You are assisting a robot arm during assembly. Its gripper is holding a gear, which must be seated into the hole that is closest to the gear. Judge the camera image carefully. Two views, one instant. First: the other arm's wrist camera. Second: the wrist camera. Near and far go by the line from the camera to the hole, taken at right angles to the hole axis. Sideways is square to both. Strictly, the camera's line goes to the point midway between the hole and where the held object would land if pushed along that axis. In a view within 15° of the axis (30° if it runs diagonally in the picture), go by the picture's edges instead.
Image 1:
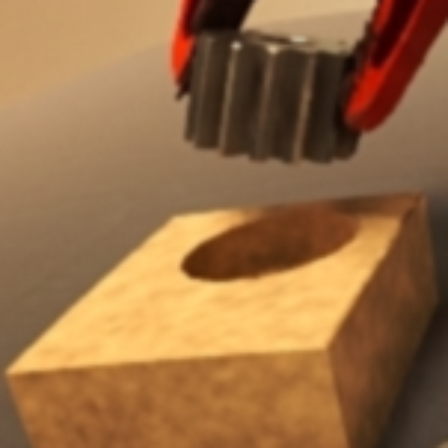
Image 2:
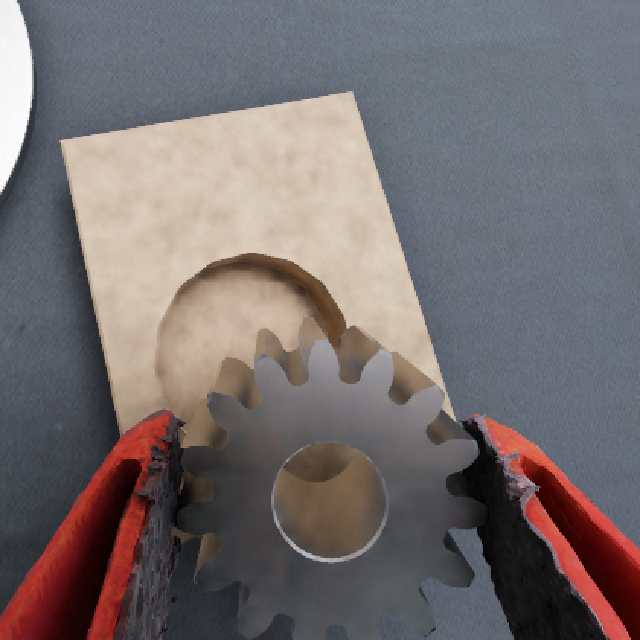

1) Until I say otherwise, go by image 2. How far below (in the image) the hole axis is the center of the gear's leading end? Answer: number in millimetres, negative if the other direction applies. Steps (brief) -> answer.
Leading end at (314, 437), hole at (256, 353)
Gap along the axis ≈ 20.2 mm
Pushed straight in, it lands at (283, 423)
Its miss has a component of 70.4 px toward the bottom of the picture
Scale that way ≈ 4.9 px/mm
Offset = 70.4 / 4.9 = 14.4 mm
Final answer: +14.4
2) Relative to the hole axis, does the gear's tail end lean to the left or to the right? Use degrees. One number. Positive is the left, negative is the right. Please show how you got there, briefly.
Leading end at (314, 437)
20 mm back along its center line: (325, 484)
If it were straight, that would be at (358, 458)
The difference has a component of 31.3 px to the left
At about 6.56 px/mm, that's 31.3 / 6.56 = 4.8 mm
Its tail end leans asin(4.8 / 20) = 14° that way, so its leading end points to the right
Final answer: +14
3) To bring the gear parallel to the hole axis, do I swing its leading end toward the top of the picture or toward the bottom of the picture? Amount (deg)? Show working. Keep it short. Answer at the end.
Leading end at (314, 437)
20 mm back along its center line: (325, 484)
If it were straight, that would be at (358, 458)
The difference has a component of 26.0 px toward the bottom of the picture
At about 7.55 px/mm, that's 26.0 / 7.55 = 3.4 mm
Its tail end leans asin(3.4 / 20) = 10° that way, so its leading end points toward the top of the picture
Final answer: Down, 10°
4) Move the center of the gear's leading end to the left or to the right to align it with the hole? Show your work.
Leading end at (314, 437), hole at (256, 353)
Gap along the axis ≈ 20.2 mm
Pushed straight in, it lands at (283, 423)
Its miss has a component of 26.3 px to the right
Scale that way ≈ 4.53 px/mm
Offset = 26.3 / 4.53 = 5.8 mm
Final answer: Left
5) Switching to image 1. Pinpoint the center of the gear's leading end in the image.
(270, 143)
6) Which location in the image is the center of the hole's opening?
(270, 243)
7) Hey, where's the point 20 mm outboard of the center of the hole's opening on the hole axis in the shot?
(254, 161)
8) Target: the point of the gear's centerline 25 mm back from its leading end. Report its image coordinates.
(286, 41)
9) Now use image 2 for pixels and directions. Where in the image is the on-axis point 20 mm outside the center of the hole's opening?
(281, 354)
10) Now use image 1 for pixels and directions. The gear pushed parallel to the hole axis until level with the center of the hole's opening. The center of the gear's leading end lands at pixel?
(283, 221)
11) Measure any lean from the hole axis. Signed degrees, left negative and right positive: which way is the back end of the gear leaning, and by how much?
+17°
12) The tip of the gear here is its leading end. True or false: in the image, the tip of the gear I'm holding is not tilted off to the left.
False
